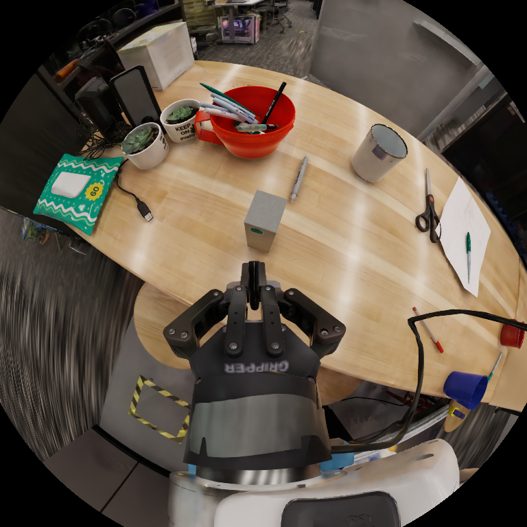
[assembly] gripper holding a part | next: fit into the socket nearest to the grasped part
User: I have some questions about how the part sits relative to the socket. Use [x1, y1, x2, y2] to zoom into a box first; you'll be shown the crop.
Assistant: [210, 200, 310, 300]
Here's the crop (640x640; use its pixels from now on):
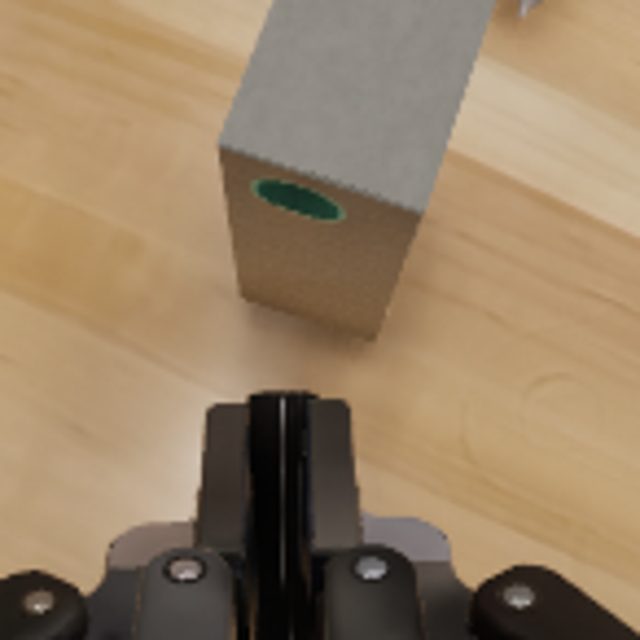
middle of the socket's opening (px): (296, 200)
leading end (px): (281, 394)
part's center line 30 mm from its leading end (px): (284, 580)
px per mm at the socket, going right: 6.0
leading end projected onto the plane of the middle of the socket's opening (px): (343, 217)
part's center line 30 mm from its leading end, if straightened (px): (220, 570)
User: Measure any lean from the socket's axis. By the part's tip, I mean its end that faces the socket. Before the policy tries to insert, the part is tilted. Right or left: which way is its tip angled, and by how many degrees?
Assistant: Left, 20 degrees
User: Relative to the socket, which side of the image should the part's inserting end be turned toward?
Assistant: Right
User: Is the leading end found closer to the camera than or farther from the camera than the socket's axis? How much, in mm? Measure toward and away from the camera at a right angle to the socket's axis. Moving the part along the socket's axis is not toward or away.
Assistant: Unclear from this view: somewhere between 2.0 mm closer and 9.0 mm farther. I'd look again from closer, or from another side.
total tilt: 20°
